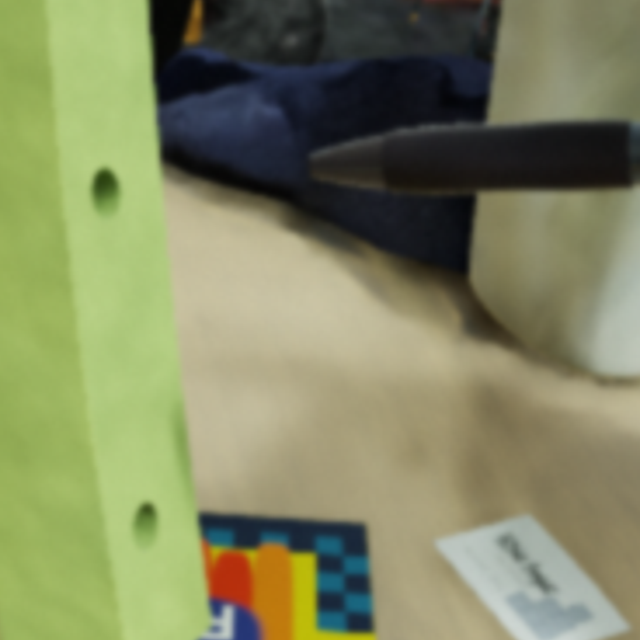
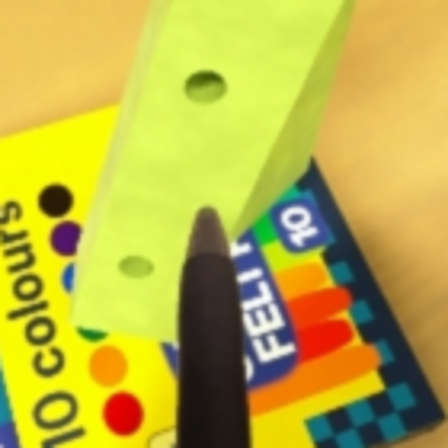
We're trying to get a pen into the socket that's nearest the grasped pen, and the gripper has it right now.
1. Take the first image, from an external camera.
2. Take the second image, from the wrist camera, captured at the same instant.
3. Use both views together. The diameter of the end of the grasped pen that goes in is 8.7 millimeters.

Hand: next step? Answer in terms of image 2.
Move the pen 3 mm to the far side. Then slide it straight in.
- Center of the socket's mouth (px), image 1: (106, 193)
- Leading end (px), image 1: (311, 165)
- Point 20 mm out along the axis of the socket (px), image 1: (201, 187)
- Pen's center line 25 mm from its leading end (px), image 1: (456, 159)
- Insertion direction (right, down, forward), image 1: [-0.95, -0.02, 0.32]
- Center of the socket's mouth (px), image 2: (205, 87)
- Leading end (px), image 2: (207, 212)
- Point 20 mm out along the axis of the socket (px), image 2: (207, 146)
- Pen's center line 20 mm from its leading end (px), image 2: (209, 298)
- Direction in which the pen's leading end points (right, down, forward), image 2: [0.02, -0.68, 0.74]
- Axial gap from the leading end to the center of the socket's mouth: 42 mm
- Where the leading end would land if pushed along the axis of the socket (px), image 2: (203, 77)
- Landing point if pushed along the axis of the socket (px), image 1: (101, 180)
